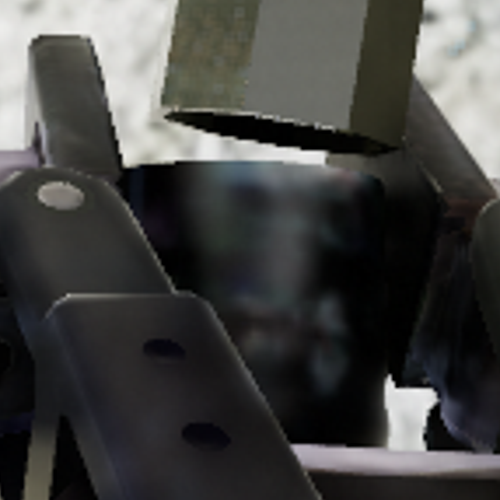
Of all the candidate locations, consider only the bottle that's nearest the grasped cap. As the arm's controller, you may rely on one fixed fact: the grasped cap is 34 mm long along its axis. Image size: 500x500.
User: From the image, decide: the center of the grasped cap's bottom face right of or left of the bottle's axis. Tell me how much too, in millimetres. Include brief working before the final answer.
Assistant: Leading end at (233, 186), bottle at (270, 132)
Gap along the axis ≈ 5.4 mm
Pushed straight on, it lands at (241, 137)
Its miss has a component of 27.5 px left
Scale that way ≈ 9.81 px/mm
Offset = 27.5 / 9.81 = 2.8 mm
So: Left, 2.8 mm
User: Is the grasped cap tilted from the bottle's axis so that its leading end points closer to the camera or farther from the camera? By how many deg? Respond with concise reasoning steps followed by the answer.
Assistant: If it were straight, the grasped cap would be seen about 85° from end-on
It's seen about 80° from end-on
Its rear end leans 85 - 80 = 5° closer to the camera, so its leading end points farther from the camera
So: Farther, 5°
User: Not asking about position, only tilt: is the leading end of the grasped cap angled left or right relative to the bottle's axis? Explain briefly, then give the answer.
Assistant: Leading end at (233, 186)
10 mm back along its center line: (233, 279)
If it were straight, that would be at (218, 278)
The difference has a component of 15.6 px right
At about 9.65 px/mm, that's 15.6 / 9.65 = 1.6 mm
Its rear end leans asin(1.6 / 10) = 9° that way, so its leading end points left
So: Left
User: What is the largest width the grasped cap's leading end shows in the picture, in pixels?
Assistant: 295 px
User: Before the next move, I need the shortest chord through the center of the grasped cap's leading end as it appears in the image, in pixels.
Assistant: 49 px
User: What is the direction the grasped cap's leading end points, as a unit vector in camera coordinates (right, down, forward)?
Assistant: [0.04, -0.98, 0.20]
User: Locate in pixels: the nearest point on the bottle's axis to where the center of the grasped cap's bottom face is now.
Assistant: (261, 184)
